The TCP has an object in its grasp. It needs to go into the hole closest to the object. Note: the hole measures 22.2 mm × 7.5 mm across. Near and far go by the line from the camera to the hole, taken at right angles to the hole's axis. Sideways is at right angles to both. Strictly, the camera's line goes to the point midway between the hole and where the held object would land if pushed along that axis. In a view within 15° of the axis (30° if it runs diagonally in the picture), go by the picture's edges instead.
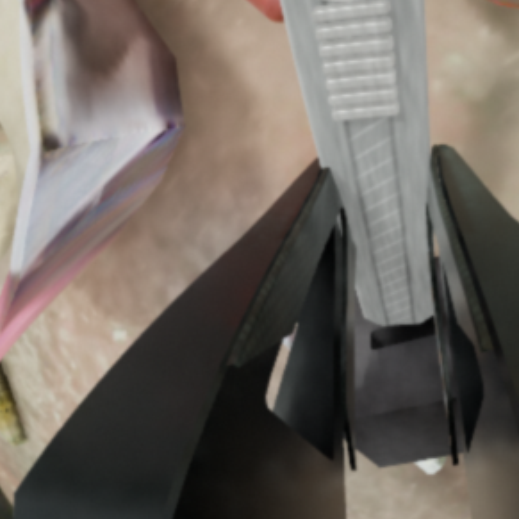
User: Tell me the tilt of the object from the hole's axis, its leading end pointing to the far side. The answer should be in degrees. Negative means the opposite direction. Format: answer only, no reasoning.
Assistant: 13
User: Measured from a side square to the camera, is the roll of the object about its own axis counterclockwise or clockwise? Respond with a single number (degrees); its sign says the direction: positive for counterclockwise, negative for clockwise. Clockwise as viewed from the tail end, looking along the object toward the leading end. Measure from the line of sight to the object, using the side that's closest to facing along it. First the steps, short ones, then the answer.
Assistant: Across its leading end, its midline runs from [376, 318] to [425, 315]
Square to the camera, that would run from [377, 321] to [425, 313]
So it's rolled about 6° clockwise
Final answer: -6
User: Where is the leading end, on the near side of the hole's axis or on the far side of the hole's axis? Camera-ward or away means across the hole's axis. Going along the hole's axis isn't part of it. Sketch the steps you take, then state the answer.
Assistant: Leading end at [401, 317], hole at [404, 332]
Gap along the axis ≈ 3.3 mm
Pushed straight in, it lands at [404, 323]
Its miss has a component of 6.9 px to the far side
Scale that way ≈ 2.47 px/mm
Offset = 6.9 / 2.47 = 2.8 mm
Final answer: Far side
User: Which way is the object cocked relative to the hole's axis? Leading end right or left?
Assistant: Left
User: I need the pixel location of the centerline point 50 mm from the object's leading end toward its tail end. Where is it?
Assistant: [382, 191]
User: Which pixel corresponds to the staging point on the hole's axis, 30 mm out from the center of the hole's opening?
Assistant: [363, 264]
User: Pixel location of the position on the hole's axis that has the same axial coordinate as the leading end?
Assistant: [400, 325]
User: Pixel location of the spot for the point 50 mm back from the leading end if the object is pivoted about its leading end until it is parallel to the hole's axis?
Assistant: [324, 185]
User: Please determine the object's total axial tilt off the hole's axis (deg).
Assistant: 17 deg
